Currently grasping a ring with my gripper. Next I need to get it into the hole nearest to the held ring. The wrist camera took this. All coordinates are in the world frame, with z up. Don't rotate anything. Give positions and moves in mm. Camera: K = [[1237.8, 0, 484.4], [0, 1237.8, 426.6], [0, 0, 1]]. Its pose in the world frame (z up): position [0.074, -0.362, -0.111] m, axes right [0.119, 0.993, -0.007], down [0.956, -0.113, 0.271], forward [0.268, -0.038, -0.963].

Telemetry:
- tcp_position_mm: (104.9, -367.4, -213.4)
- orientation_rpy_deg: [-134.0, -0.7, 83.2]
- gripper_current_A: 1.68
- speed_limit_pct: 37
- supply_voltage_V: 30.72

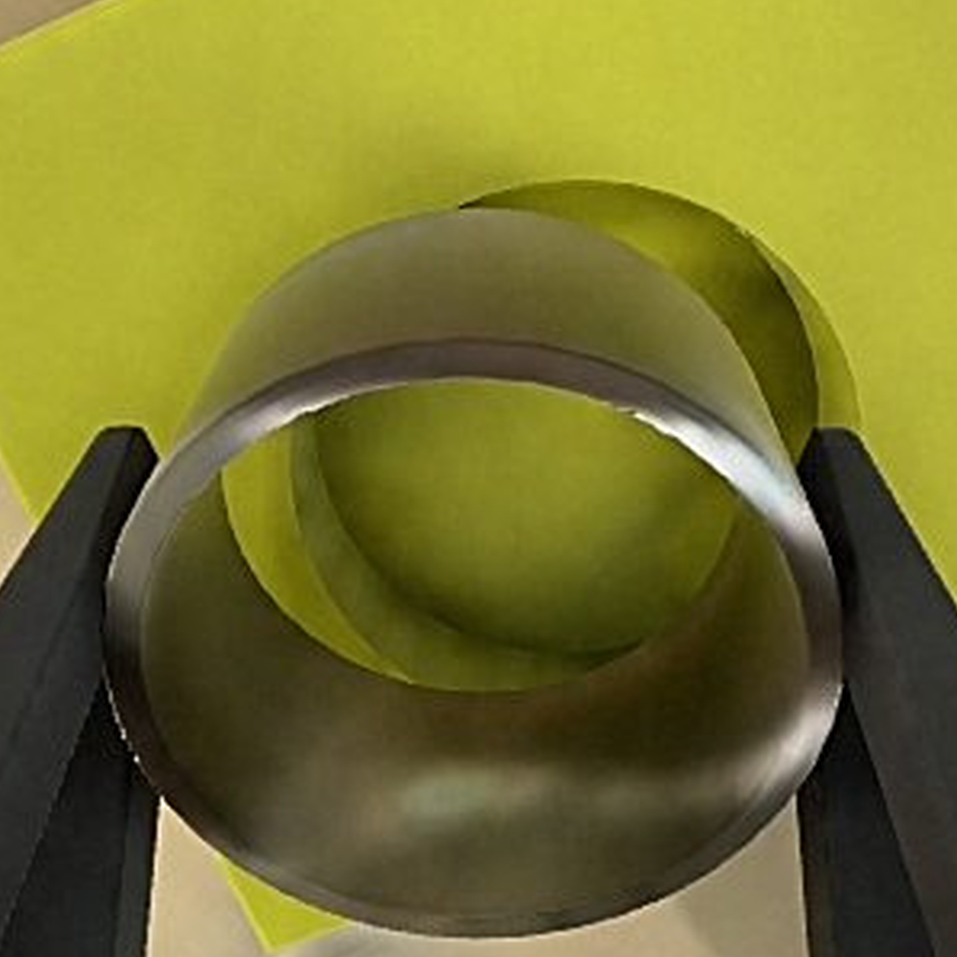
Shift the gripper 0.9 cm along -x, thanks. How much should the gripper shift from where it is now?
(-9.0, 0.0, 0.0)

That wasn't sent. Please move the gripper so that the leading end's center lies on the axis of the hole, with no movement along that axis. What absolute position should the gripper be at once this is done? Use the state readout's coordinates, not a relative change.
(106.7, -357.9, -213.4)
